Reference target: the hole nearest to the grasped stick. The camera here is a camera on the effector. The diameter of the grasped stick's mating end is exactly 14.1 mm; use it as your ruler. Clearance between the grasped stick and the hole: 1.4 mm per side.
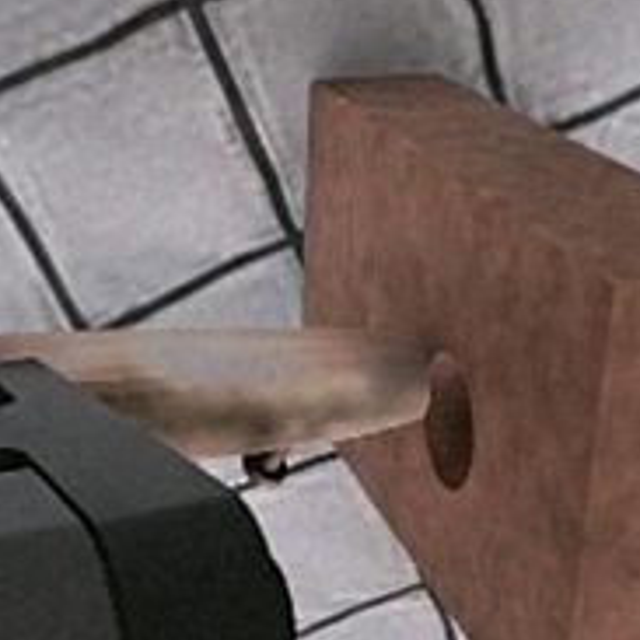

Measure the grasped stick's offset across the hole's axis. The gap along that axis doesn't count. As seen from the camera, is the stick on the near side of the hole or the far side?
far

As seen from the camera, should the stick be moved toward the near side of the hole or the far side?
near

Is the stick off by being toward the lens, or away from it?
Away from the lens, 4.6 mm.

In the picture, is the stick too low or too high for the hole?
It's too high in the picture.

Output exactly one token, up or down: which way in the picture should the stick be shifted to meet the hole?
down
